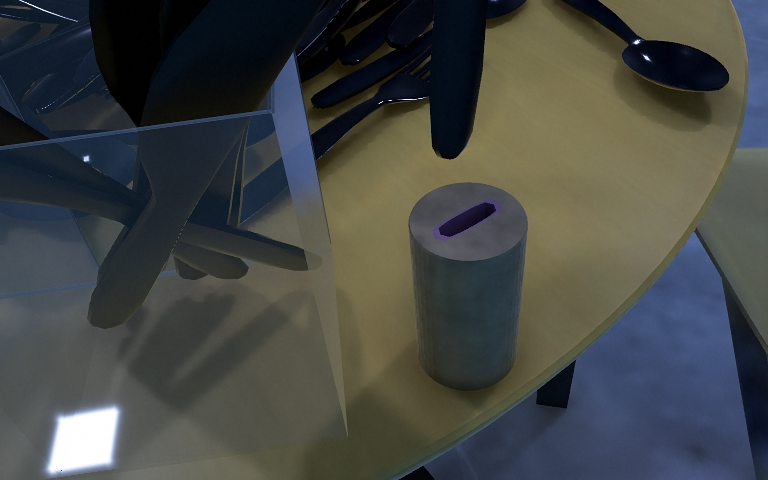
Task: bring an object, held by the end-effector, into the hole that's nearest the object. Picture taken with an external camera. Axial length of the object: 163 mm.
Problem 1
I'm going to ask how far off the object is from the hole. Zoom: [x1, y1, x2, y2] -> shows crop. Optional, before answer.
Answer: [300, 0, 620, 320]
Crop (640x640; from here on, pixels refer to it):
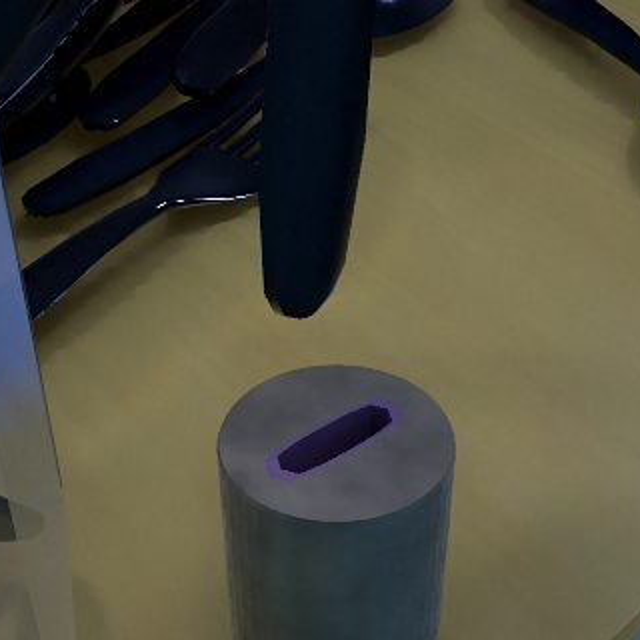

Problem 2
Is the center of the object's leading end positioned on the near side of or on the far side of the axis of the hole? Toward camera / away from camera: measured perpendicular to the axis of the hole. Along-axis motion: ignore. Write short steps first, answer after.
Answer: Bottom at (303, 309), hole at (335, 438)
Gap along the axis ≈ 15.7 mm
Pushed straight in, it lands at (304, 415)
Its miss has a component of 23.1 px to the far side
Scale that way ≈ 5.63 px/mm
Offset = 23.1 / 5.63 = 4.1 mm
Final answer: far side

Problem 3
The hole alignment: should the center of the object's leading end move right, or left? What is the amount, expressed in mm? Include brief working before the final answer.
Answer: Bottom at (303, 309), hole at (335, 438)
Gap along the axis ≈ 15.7 mm
Pushed straight in, it lands at (304, 415)
Its miss has a component of 30.8 px left
Scale that way ≈ 8.52 px/mm
Offset = 30.8 / 8.52 = 3.6 mm
Final answer: 3.6 mm right

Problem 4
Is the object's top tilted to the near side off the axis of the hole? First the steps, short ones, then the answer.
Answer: If it were straight, the object would be seen about 53° from end-on
It's seen about 50° from end-on
Its top leans 53 - 50 = 3° to the near side, so its bottom points to the far side
Final answer: yes

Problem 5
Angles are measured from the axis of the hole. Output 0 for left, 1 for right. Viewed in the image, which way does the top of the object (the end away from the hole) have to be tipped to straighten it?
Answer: 0

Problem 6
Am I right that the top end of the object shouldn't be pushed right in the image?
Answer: Yes
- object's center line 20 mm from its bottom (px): (309, 158)
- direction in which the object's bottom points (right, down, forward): [0.04, 0.68, 0.73]
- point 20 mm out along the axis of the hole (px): (336, 300)
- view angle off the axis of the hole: 48°
